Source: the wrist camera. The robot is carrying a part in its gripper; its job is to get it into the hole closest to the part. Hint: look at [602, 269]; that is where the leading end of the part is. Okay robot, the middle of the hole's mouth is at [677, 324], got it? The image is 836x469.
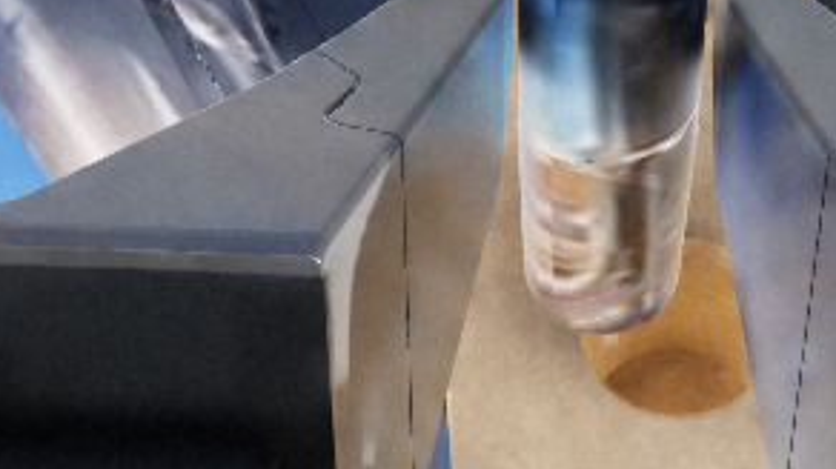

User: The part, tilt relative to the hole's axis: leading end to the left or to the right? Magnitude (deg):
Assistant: 2° left
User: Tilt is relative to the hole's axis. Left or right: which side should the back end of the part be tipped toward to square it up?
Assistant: Left
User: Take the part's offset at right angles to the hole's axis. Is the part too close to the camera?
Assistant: No.
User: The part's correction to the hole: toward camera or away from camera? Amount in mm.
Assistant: Toward camera, 6 mm.
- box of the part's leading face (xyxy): [524, 201, 678, 339]
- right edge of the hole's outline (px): [775, 324]
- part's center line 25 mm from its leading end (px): [606, 161]
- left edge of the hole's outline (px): [579, 324]
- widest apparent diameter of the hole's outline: 196 px
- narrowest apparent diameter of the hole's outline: 178 px
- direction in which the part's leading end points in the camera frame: [-0.06, 0.47, 0.88]
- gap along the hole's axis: 2 mm
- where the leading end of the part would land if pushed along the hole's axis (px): [602, 275]
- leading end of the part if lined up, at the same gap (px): [677, 318]
